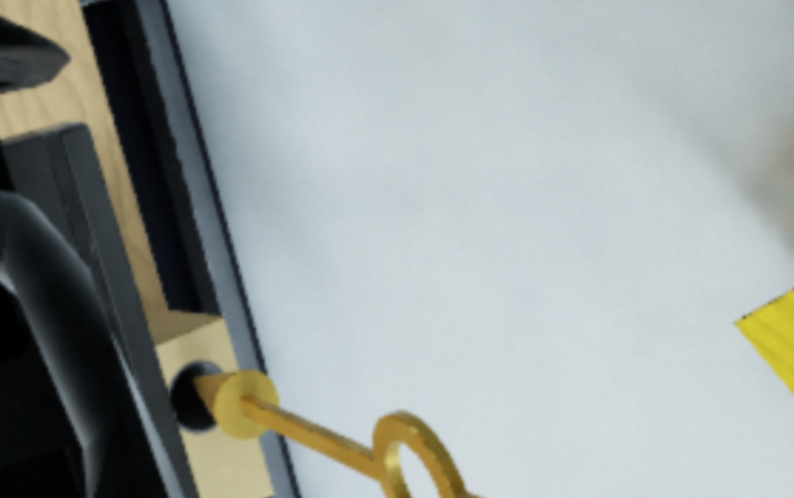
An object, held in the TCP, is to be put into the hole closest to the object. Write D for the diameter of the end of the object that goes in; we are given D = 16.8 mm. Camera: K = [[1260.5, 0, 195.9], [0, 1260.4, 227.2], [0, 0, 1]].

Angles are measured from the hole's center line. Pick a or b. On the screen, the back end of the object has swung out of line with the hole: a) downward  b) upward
a
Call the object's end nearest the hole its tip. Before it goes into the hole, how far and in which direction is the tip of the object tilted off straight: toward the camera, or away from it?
8° away from the camera
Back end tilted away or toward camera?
toward
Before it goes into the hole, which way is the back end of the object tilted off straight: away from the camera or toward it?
The back end is tilted 8° toward the camera.
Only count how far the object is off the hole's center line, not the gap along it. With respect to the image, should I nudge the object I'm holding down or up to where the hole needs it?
down
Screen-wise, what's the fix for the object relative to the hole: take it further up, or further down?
Take it further down on the screen.
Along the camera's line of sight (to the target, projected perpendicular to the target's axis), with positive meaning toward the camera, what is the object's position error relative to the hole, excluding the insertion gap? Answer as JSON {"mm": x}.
{"mm": 3}
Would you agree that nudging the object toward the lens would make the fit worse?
Yes
